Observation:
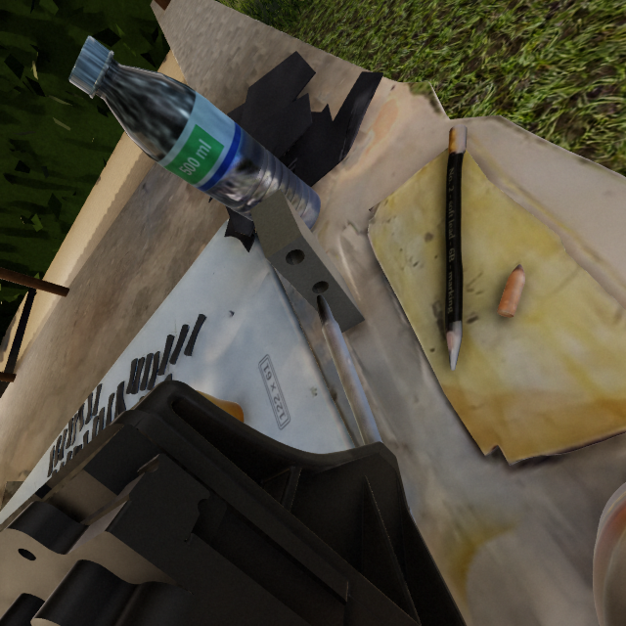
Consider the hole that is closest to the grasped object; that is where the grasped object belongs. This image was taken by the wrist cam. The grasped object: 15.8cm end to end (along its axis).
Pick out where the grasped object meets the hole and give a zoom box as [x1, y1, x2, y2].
[250, 270, 350, 370]
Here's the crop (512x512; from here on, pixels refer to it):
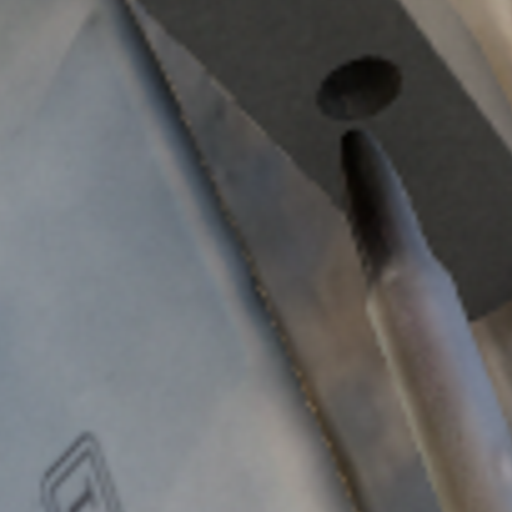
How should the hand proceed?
Swing the grasped object's back end 3° right and 4° closer to the camera, pivoting on its leading end. Shift the grasped object 2.8 mm right and 2.6 mm farther from the camera. Then slide it straight in.
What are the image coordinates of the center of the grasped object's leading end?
(353, 135)
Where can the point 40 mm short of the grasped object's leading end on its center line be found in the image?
(456, 421)
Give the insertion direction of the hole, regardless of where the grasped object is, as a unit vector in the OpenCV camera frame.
[-0.30, -0.74, 0.60]
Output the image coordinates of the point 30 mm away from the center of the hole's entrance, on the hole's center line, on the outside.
(441, 272)
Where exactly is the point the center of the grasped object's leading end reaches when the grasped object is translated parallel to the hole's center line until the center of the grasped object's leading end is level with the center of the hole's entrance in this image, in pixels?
(333, 86)
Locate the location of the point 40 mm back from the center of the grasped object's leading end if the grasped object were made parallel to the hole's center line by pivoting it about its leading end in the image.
(470, 402)
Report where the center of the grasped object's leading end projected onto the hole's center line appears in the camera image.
(380, 138)
